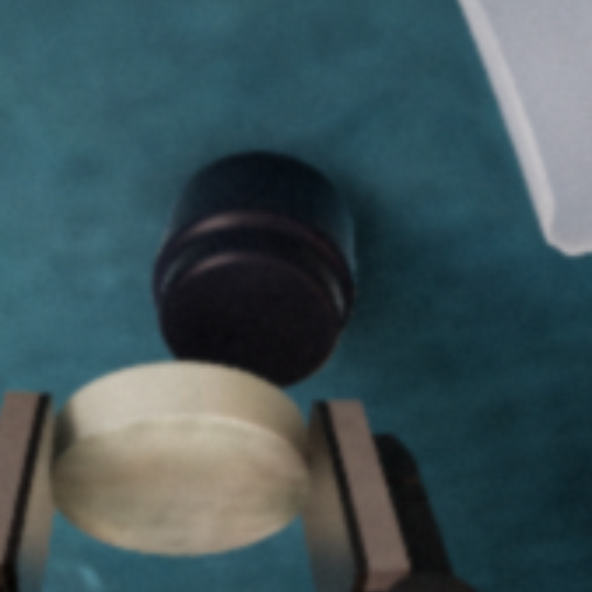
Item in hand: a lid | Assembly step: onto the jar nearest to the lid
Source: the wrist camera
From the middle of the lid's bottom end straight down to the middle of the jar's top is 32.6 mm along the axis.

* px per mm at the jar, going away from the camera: 4.1
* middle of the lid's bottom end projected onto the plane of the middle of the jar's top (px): (205, 313)

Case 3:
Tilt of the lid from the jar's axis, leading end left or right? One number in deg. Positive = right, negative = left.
-9

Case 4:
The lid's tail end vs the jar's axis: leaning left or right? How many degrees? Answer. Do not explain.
right, 9°
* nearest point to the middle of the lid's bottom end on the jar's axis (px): (229, 459)
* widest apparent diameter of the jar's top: 182 px
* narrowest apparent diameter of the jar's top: 139 px

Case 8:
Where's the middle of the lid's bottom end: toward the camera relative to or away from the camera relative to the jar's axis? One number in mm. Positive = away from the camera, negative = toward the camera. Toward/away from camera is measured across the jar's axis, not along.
-2.3

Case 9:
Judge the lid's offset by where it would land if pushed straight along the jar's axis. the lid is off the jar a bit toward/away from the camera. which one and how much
toward, 2.3 mm
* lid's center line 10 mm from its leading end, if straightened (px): (170, 488)
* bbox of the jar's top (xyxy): [157, 255, 339, 395]
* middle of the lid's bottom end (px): (180, 440)
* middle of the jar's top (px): (247, 329)
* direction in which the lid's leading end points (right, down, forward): [-0.01, -0.61, 0.79]

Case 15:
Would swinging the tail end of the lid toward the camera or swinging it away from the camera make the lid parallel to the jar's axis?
toward

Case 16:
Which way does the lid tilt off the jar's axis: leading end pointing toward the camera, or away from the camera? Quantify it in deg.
toward, 7°
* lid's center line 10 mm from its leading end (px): (180, 494)
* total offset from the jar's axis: 8.5 mm
